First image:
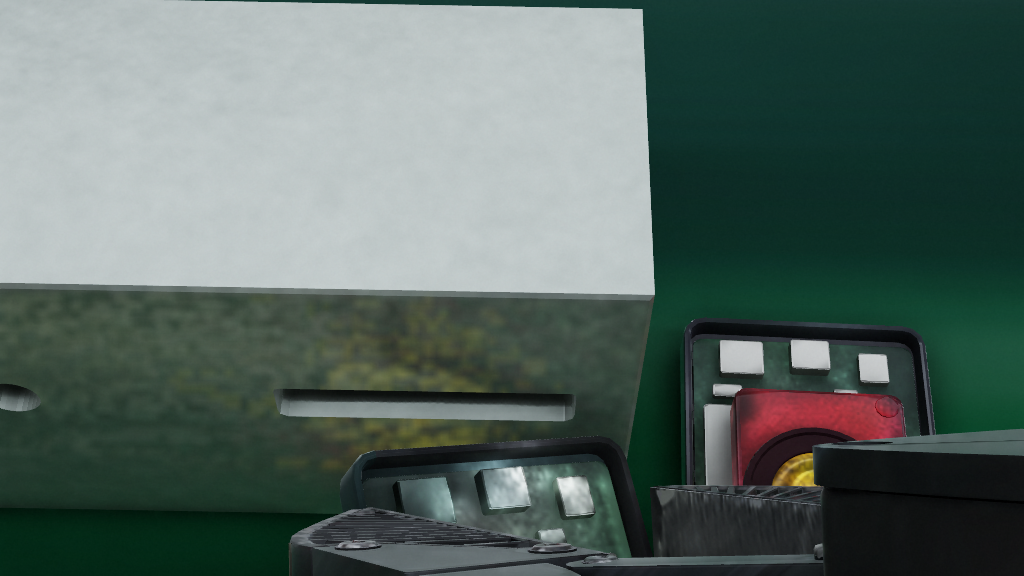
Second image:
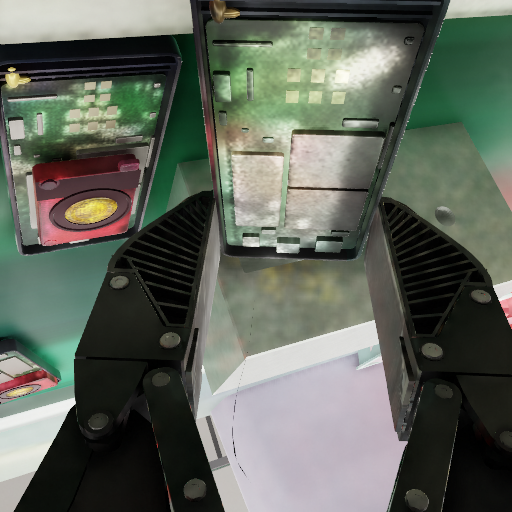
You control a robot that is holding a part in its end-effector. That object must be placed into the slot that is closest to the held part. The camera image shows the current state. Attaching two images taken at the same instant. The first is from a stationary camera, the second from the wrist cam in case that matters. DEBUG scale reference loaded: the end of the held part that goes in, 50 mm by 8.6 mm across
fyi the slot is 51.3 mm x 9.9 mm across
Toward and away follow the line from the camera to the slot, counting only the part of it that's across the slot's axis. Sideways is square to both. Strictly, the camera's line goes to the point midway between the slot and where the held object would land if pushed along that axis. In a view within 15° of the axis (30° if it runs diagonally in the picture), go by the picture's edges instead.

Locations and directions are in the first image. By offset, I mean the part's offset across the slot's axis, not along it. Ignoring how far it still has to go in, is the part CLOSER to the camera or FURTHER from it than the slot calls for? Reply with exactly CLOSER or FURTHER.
CLOSER

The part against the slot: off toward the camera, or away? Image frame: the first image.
toward the camera

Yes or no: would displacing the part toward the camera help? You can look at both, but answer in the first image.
No

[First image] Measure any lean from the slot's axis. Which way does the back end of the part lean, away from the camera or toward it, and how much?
Away from the camera, 6 degrees.

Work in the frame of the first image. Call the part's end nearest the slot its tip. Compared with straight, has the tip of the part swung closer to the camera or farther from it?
closer

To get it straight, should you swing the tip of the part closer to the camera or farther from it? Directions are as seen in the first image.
farther

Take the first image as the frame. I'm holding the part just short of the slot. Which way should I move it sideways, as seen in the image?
Left.

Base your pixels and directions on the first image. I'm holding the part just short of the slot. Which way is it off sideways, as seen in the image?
Right.

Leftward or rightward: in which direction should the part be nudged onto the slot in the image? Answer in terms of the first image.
Leftward

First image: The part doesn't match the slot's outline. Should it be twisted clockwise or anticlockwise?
anticlockwise

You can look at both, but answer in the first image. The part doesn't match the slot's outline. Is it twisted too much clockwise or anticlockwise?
clockwise

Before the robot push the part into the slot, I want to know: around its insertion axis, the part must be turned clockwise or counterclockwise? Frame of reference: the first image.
Counterclockwise

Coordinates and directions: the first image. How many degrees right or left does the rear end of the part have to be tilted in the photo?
14° left.
